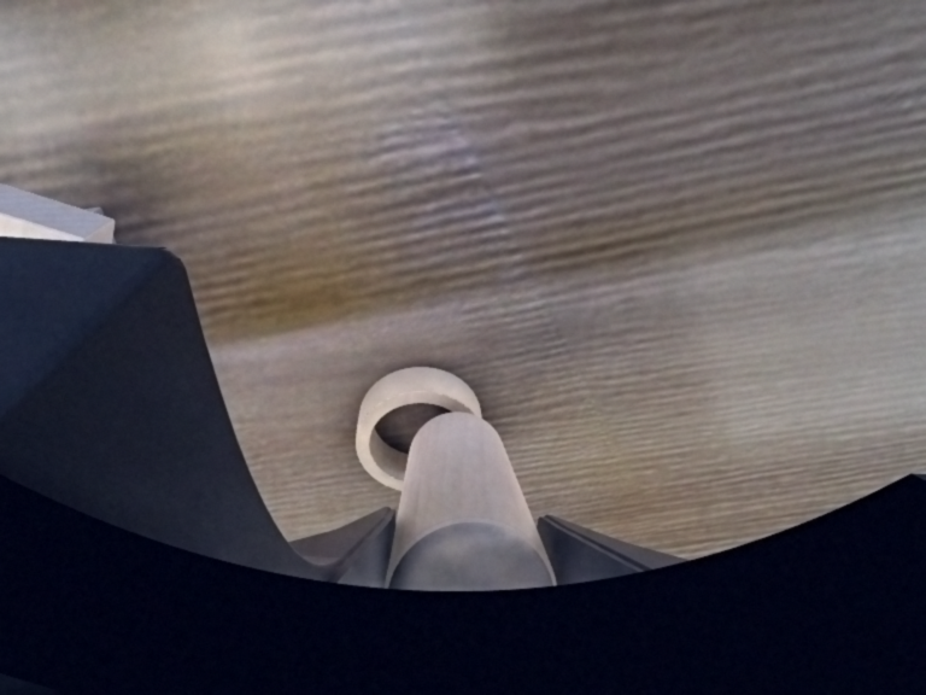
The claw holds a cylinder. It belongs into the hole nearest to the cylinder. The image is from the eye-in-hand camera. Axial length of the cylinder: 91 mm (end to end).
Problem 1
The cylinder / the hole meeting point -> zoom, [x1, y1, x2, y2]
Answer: [170, 165, 700, 695]
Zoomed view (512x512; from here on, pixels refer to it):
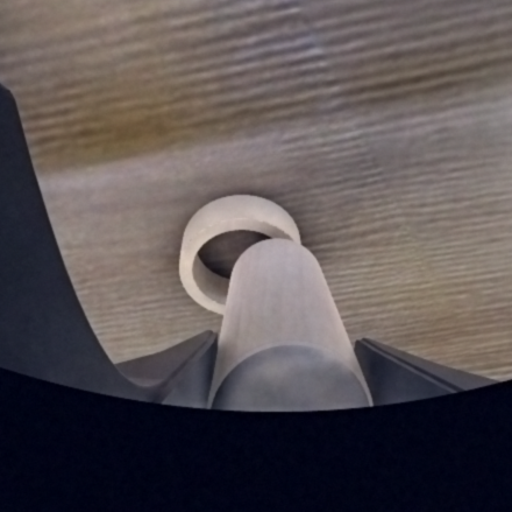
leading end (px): x=277, y=284
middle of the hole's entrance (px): x=241, y=270
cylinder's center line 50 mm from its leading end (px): x=281, y=340
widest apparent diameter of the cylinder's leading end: 93 px
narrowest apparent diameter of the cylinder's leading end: 91 px
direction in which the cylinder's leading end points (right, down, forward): [-0.03, -0.10, 0.99]
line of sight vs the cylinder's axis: 16 deg
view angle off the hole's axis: 38 deg
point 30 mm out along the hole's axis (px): x=241, y=334
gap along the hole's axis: 8.5 mm
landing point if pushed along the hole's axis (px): x=275, y=268
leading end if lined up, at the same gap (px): x=241, y=286
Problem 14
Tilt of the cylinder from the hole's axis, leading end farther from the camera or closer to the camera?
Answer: farther
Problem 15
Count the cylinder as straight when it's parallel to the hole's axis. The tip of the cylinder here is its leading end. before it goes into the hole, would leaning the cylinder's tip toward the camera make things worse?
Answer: no
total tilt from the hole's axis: 24 deg
